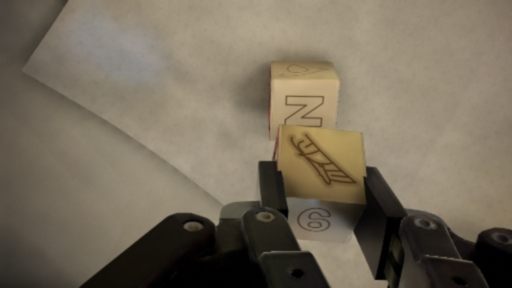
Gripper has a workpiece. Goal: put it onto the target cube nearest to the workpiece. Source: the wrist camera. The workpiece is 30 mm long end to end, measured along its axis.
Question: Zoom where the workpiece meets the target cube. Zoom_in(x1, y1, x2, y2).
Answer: zoom_in(180, 0, 440, 260)
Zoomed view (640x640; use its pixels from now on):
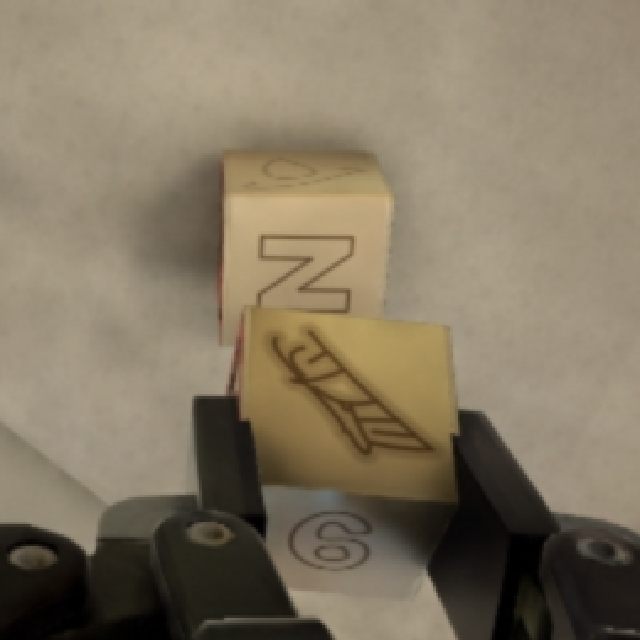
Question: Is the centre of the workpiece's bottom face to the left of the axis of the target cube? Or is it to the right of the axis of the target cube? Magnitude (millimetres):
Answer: Right, 0.1 mm
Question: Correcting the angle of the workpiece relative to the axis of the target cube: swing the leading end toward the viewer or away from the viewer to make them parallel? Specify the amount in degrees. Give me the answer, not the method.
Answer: Away, 26.4 degrees
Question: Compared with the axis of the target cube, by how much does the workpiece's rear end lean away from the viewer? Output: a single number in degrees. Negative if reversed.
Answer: 26.4
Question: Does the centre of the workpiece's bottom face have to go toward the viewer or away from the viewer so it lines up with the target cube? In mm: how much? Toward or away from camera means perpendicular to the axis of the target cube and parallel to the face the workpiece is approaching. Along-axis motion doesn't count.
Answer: Toward, 2.4 mm
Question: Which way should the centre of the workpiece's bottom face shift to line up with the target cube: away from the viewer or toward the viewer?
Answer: Toward
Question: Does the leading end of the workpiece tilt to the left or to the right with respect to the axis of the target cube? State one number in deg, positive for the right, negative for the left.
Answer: 9.6
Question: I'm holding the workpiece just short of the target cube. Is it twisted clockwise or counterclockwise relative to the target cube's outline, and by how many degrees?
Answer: Clockwise, 5.0 degrees.
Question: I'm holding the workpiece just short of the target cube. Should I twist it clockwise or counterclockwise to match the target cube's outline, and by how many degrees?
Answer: Counterclockwise, 5.0 degrees.
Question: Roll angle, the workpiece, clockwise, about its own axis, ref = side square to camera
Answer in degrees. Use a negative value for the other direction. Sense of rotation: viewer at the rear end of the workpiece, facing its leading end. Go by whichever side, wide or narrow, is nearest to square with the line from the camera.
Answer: 11.0
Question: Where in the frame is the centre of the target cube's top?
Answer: (305, 274)
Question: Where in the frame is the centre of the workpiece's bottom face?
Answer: (328, 373)
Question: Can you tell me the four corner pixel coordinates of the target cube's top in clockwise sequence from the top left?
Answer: (224, 192), (396, 196), (381, 351), (219, 348)
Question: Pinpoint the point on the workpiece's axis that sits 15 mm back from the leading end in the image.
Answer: (329, 456)
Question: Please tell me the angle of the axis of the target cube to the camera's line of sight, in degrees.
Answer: 22.1 degrees
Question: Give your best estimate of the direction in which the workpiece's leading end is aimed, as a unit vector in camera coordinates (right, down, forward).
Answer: [0.06, -0.80, 0.60]
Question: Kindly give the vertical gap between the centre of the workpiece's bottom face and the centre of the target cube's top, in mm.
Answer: 35.2 mm
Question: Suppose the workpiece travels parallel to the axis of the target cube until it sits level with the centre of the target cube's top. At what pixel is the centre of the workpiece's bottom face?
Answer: (308, 286)
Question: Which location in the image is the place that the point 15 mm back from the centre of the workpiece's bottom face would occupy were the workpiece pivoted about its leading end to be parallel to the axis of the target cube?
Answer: (338, 420)
